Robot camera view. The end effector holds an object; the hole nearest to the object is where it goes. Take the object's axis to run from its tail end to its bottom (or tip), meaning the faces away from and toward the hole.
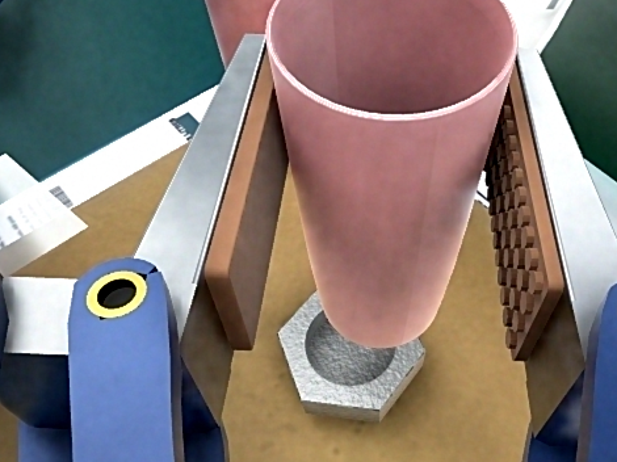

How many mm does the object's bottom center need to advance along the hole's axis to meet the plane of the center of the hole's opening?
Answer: 63.5 mm

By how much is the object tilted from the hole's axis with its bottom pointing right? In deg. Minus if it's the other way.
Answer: 0

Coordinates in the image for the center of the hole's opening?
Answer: (350, 341)

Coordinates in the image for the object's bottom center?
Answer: (380, 293)

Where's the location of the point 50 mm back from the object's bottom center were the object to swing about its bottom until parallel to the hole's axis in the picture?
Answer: (383, 191)

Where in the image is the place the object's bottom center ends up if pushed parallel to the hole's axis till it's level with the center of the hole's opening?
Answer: (378, 364)

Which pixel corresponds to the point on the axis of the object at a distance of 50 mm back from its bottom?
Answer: (385, 193)

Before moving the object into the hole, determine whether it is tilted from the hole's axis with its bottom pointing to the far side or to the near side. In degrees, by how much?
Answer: Far side, 1 degree

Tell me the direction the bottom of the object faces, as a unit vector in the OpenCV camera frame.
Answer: [-0.03, 0.47, 0.88]

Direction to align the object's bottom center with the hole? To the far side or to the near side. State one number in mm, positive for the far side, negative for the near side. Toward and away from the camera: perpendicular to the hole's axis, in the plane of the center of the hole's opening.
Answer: 10.3
